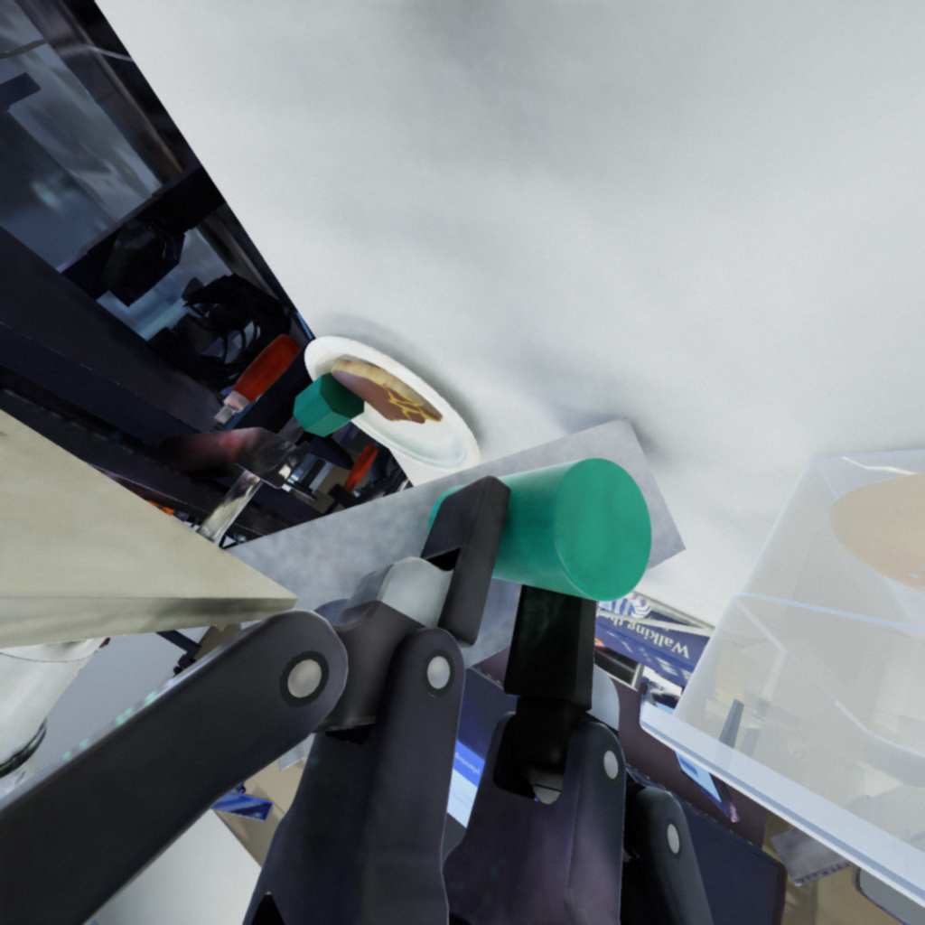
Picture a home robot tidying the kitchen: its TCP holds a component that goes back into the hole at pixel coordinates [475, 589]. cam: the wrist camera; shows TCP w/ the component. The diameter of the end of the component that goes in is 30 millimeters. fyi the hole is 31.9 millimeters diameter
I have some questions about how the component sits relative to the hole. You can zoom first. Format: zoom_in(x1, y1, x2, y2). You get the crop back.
zoom_in(340, 340, 660, 660)
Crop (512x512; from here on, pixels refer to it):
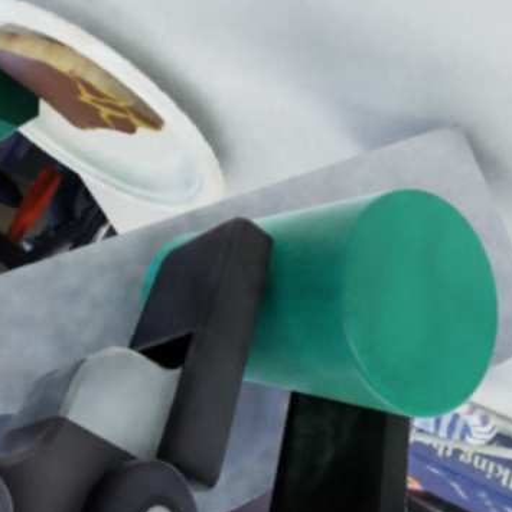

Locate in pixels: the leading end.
(201, 299)

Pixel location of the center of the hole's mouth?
(216, 399)

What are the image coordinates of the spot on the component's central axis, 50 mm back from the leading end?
(369, 300)

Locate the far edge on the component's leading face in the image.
(256, 306)

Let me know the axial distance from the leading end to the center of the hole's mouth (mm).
6.5 mm

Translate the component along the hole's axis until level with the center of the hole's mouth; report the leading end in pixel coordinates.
(193, 300)

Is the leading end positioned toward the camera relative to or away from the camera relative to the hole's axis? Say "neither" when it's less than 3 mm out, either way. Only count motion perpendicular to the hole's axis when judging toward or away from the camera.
Toward

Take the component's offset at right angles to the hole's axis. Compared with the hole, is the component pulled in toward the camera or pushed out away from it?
Pulled in

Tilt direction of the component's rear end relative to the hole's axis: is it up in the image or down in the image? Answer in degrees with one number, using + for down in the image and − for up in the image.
2

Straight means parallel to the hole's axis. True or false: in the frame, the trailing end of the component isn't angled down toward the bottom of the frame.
False

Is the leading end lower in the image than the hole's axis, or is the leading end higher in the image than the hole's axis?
Higher

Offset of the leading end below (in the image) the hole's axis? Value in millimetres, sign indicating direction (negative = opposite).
-21.3

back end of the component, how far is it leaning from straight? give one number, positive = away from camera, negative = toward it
+13°

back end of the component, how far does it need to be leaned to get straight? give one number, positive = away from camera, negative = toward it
-13°
